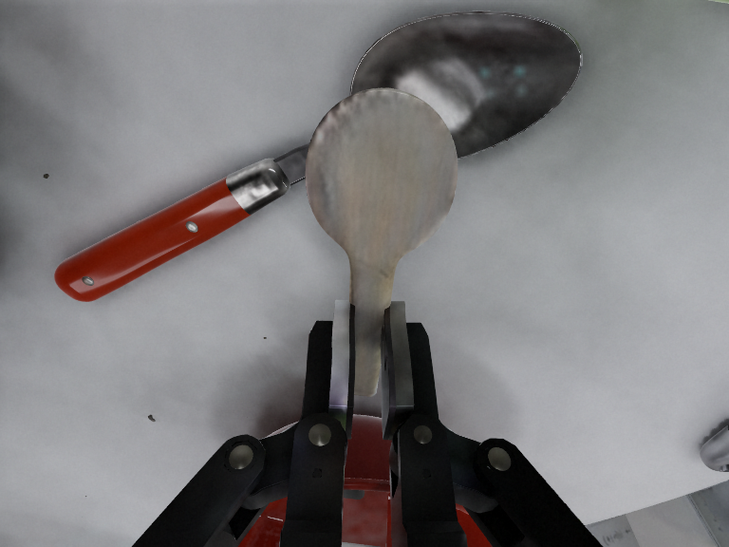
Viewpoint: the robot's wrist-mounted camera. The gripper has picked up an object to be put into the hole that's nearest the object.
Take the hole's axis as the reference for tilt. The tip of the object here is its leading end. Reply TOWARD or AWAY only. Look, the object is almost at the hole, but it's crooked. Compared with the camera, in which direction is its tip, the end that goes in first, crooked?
AWAY
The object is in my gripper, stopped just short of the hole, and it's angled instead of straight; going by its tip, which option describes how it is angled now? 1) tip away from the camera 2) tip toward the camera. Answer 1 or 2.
1
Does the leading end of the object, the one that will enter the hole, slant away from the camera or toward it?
away
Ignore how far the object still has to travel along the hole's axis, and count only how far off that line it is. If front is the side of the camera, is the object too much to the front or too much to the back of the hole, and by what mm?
Too much to the back, 9.2 mm.
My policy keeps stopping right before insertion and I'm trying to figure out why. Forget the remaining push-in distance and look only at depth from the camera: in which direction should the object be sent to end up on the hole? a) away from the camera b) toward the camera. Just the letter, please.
b
